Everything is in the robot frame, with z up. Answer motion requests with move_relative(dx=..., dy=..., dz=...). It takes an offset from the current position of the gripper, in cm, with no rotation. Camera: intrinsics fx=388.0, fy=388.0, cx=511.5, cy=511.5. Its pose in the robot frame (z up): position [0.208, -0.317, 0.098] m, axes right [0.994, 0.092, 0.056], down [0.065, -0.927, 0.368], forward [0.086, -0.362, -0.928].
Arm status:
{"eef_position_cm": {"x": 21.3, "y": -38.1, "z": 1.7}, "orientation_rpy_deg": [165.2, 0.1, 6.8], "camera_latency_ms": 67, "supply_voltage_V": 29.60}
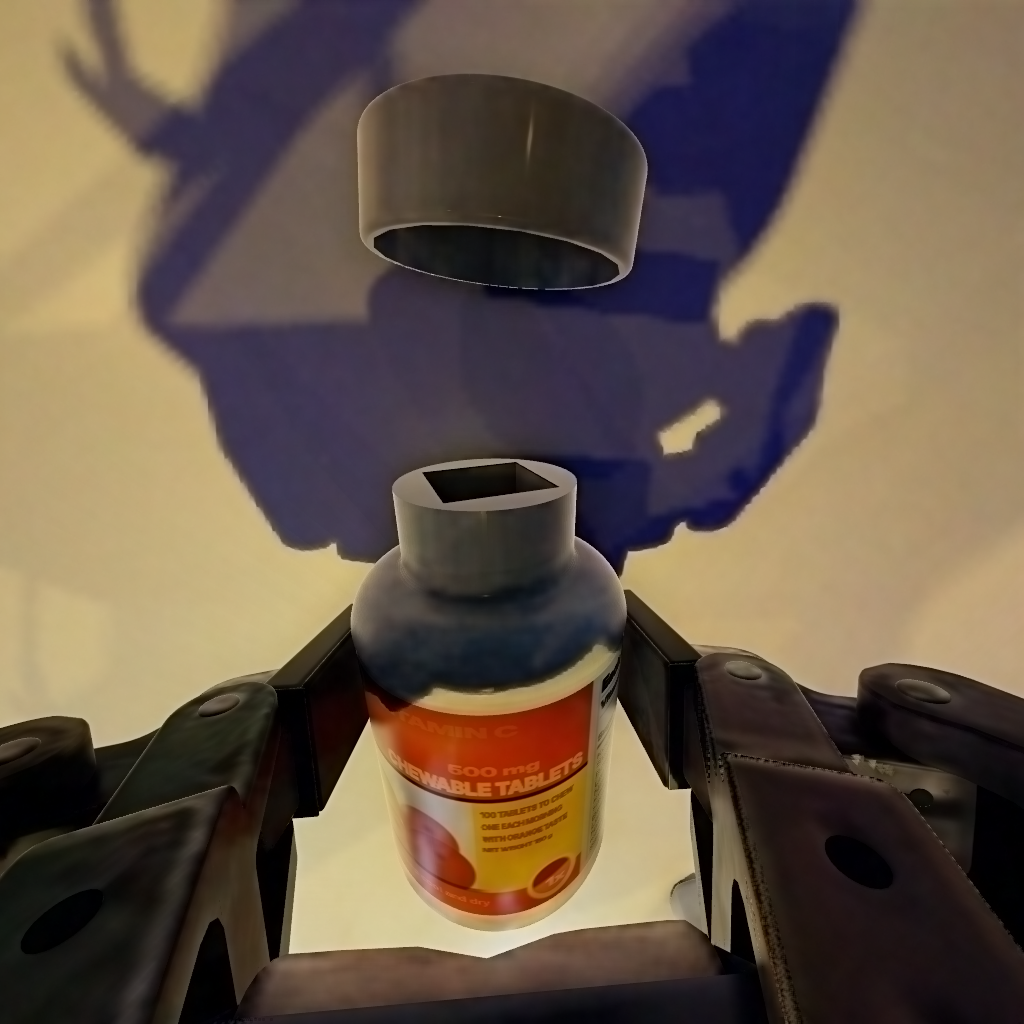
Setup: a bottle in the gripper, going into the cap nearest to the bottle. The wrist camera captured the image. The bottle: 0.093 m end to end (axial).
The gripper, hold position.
move_relative(dx=0.0, dy=0.0, dz=0.0)
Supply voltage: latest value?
29.60 V
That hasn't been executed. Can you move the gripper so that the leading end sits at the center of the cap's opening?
move_relative(dx=0.0, dy=3.5, dz=0.2)
